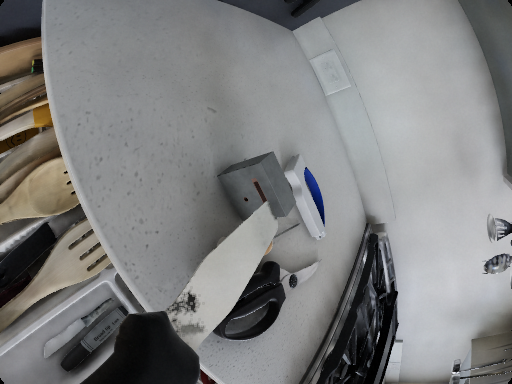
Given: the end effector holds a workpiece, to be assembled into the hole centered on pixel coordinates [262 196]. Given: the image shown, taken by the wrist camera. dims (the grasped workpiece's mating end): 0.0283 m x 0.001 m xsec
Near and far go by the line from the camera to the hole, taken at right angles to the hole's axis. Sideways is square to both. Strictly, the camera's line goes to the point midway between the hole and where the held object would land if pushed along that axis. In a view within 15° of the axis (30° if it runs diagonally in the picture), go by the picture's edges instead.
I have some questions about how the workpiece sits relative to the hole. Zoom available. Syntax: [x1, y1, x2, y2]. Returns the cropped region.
[170, 160, 320, 310]
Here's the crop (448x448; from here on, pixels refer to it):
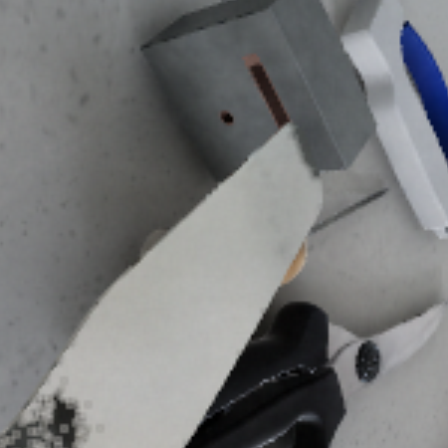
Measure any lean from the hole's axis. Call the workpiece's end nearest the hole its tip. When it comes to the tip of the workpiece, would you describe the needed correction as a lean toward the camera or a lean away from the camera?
Toward
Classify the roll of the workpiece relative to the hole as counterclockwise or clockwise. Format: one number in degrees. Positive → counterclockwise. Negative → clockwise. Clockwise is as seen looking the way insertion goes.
1
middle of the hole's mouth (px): (276, 108)
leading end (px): (311, 155)
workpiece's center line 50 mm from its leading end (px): (265, 219)
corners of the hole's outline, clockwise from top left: (248, 66), (260, 63), (304, 149), (291, 151)
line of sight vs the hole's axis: 45 degrees
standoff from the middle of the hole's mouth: 7.8 mm
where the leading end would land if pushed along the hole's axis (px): (322, 140)
